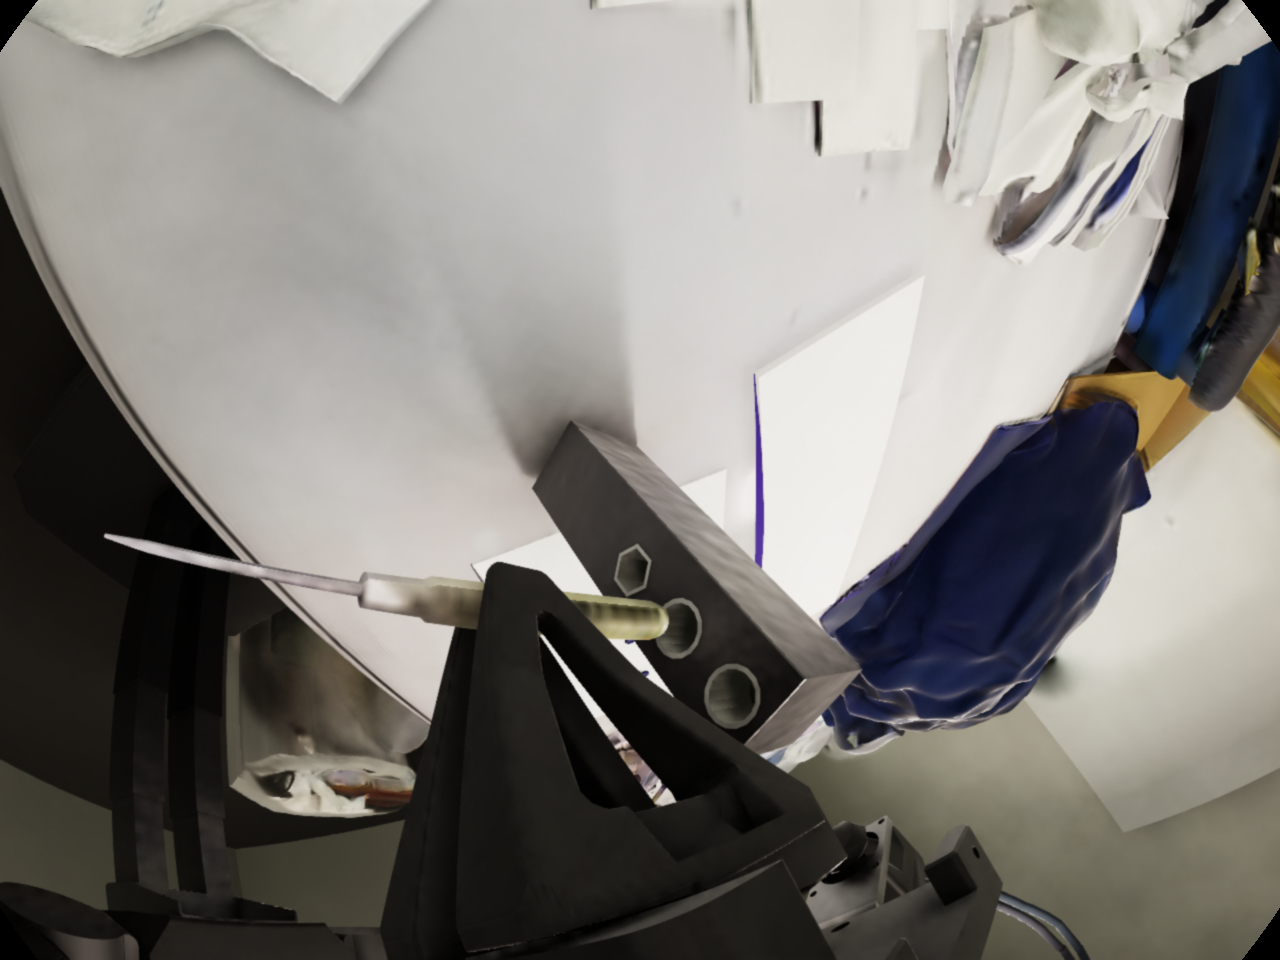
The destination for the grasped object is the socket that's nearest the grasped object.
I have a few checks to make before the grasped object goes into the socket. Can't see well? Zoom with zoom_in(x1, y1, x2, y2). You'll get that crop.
zoom_in(570, 520, 750, 700)
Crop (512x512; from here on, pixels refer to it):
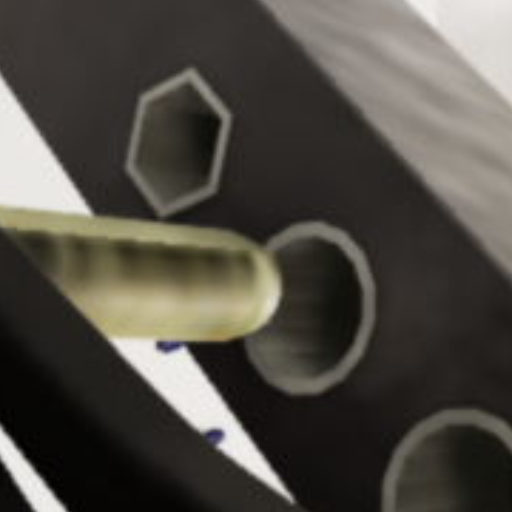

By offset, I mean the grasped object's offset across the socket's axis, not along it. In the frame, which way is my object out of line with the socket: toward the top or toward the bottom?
top

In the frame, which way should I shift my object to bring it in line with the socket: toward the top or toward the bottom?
bottom

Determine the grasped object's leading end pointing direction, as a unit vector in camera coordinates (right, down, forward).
[0.66, 0.24, 0.71]

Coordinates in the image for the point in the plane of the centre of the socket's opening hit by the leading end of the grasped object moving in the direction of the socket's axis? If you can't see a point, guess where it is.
(291, 290)

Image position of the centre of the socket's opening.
(305, 308)

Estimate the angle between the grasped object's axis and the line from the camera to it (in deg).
39°

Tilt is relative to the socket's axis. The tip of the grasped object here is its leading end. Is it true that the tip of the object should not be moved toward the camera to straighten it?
No

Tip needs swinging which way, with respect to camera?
Toward the camera.

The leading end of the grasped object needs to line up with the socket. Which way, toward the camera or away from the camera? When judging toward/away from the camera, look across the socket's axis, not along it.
toward

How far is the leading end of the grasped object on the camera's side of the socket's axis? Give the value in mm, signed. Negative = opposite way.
-2.1

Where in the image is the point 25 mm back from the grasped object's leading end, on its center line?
(77, 276)

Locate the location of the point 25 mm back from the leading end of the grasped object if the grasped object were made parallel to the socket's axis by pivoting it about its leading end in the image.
(67, 273)

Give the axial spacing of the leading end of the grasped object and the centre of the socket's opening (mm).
5.7 mm
